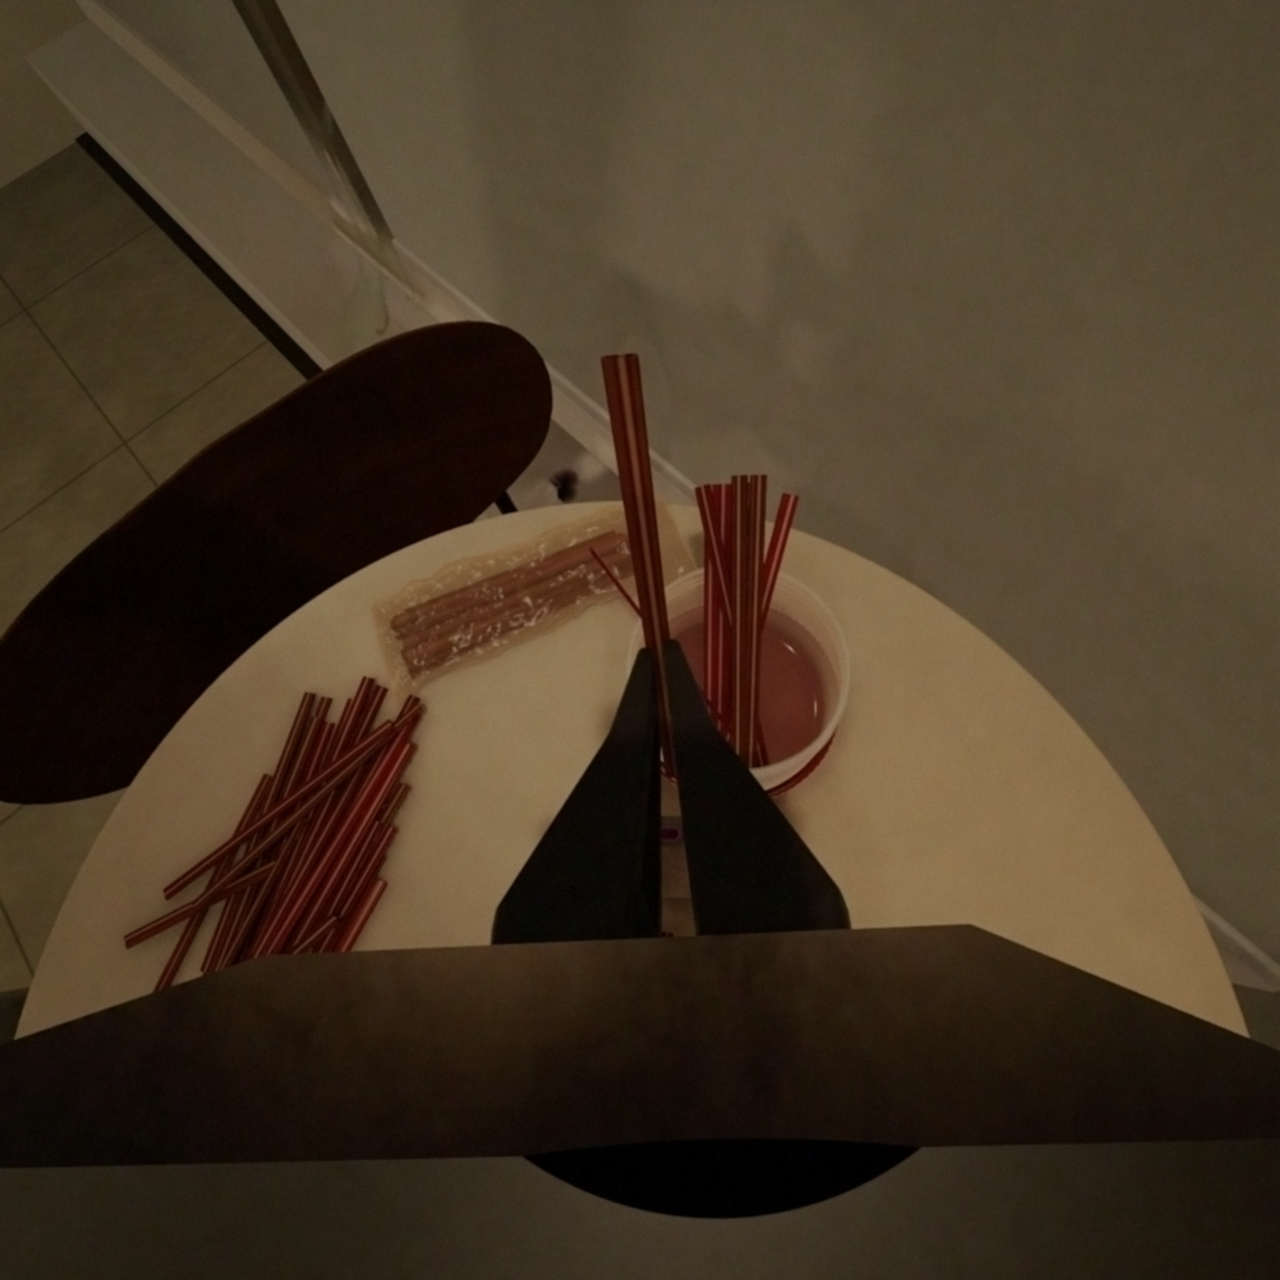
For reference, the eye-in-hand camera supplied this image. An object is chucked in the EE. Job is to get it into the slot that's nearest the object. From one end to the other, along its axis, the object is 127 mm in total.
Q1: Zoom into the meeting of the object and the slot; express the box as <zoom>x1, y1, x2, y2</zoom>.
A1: <zoom>610, 690, 770, 850</zoom>
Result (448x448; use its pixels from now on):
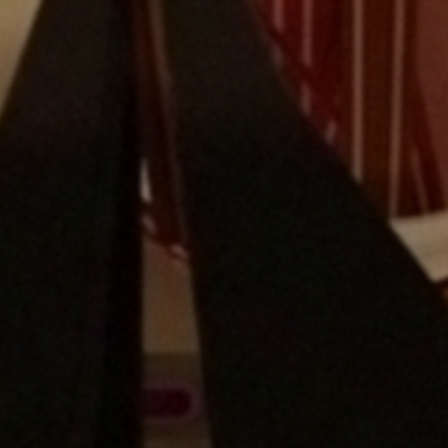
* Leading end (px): (183, 239)
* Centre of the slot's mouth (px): (157, 403)
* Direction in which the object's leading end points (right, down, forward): [0.11, 0.68, 0.72]
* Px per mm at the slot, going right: 8.6
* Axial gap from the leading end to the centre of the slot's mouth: 21.9 mm
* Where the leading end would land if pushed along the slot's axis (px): (199, 323)

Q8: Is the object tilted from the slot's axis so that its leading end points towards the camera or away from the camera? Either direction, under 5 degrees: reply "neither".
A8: neither

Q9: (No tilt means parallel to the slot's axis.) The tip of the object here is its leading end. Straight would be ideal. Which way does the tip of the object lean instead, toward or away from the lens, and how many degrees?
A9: Toward the lens, 4°

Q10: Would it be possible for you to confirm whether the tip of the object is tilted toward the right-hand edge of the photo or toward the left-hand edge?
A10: It is tilted toward the left-hand edge.

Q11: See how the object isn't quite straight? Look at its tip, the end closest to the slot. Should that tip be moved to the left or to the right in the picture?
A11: Right

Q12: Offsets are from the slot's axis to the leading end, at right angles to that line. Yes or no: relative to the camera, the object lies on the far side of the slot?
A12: Yes
